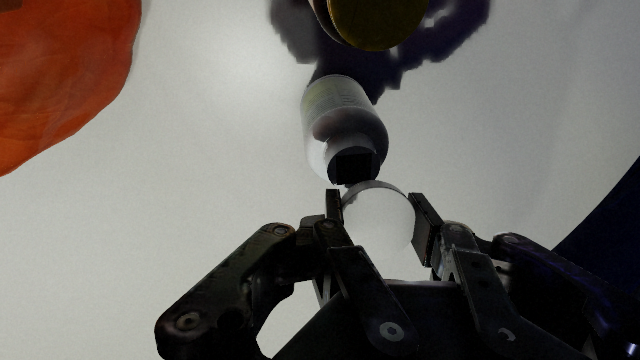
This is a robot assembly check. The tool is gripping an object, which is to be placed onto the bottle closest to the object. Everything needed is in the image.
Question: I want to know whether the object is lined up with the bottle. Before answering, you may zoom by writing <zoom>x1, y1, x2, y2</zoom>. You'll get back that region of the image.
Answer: <zoom>290, 110, 430, 250</zoom>
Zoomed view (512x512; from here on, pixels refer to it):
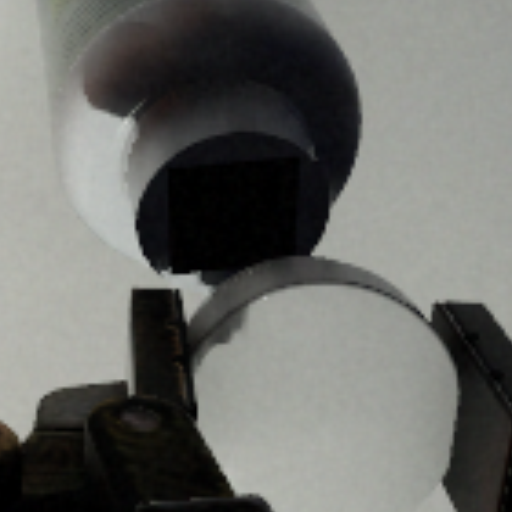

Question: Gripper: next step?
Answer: Tilt the object's tail end 21 degrees further from the camera, pivoting on its leading end. Move the object 2 mm to the left and 11 mm nearer to the camera. Then guide it straight on.

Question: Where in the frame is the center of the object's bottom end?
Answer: (297, 373)

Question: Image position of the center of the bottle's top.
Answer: (233, 217)

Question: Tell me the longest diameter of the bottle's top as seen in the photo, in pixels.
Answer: 198 px

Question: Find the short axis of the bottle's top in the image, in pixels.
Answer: 159 px

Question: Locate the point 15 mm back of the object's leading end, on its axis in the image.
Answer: (315, 415)

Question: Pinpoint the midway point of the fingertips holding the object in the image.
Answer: (297, 354)

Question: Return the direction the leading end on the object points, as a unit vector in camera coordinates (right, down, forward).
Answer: [0.00, -0.27, 0.96]

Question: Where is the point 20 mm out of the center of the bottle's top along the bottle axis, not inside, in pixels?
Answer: (258, 293)

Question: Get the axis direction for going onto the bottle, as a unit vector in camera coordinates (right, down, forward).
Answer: [-0.10, -0.58, 0.81]

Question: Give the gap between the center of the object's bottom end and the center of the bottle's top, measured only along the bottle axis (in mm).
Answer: 28 mm

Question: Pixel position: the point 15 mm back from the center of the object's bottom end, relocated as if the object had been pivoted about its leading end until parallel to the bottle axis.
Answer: (322, 446)

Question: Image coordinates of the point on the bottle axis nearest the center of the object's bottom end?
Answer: (269, 326)

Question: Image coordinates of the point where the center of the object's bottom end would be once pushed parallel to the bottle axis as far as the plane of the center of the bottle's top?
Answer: (259, 263)

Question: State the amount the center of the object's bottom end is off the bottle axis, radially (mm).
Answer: 11 mm
